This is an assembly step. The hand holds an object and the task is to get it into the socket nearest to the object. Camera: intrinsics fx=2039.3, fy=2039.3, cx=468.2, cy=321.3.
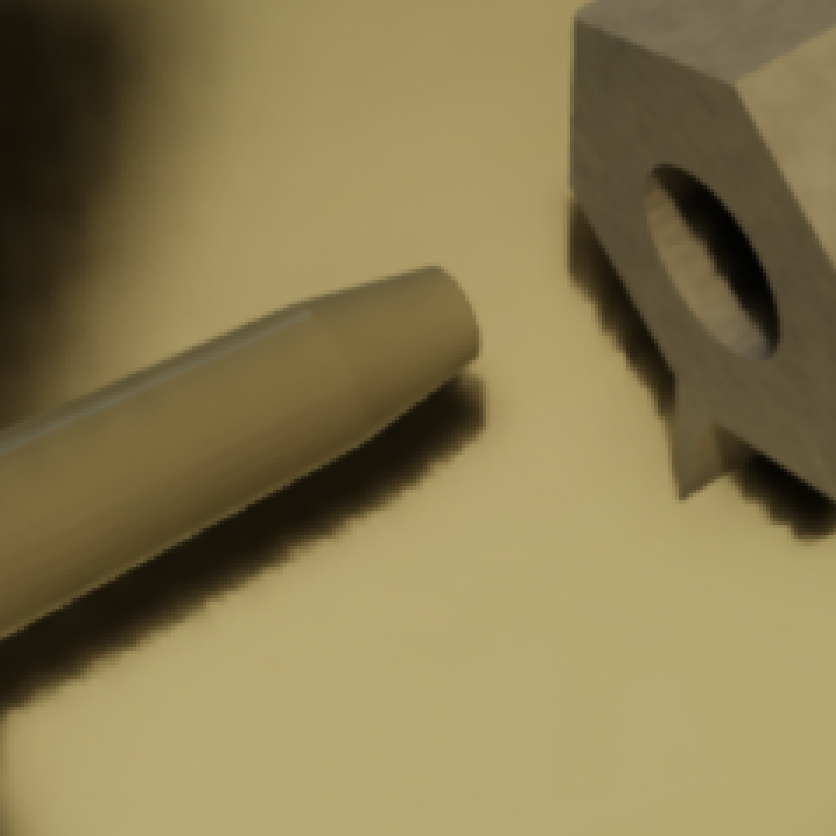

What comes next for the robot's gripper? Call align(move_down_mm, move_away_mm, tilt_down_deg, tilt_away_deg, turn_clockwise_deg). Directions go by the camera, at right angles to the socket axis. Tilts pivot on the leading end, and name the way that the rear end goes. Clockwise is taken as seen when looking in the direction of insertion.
align(6.8, -8.8, 3, 4, 0)

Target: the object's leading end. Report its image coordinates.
(455, 311)

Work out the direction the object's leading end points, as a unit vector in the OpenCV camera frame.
[0.85, -0.42, 0.34]

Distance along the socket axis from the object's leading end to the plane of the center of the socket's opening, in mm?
17.7 mm

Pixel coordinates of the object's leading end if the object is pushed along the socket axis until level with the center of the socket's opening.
(632, 211)

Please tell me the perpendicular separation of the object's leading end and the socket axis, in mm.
11.1 mm
